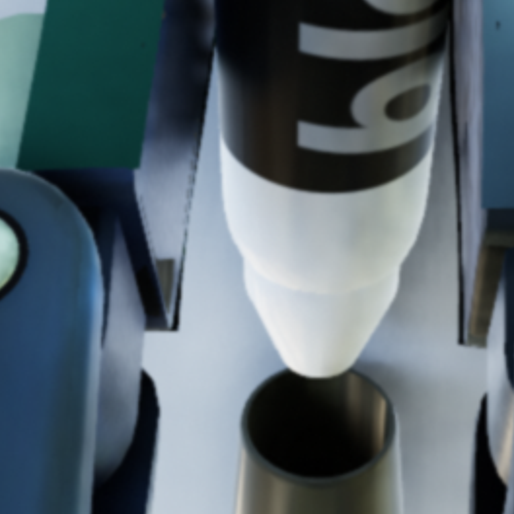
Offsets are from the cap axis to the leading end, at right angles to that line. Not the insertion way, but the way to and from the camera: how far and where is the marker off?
2.2 mm too far from the camera

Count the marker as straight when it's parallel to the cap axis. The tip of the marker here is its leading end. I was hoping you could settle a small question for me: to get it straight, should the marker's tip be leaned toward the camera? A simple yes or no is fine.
Yes
